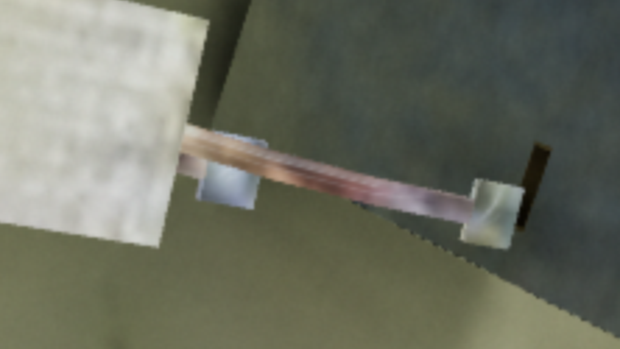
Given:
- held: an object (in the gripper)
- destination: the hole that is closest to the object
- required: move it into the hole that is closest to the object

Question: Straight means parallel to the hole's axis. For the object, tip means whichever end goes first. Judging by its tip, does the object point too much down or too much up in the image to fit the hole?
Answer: up
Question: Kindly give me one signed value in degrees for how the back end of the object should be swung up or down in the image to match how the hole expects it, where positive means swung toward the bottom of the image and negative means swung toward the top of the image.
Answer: -4°
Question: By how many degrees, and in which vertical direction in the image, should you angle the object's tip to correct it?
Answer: 4° down
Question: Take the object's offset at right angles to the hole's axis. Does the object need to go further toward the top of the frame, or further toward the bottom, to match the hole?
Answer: Further toward the top
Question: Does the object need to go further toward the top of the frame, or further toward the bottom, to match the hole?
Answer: Further toward the top
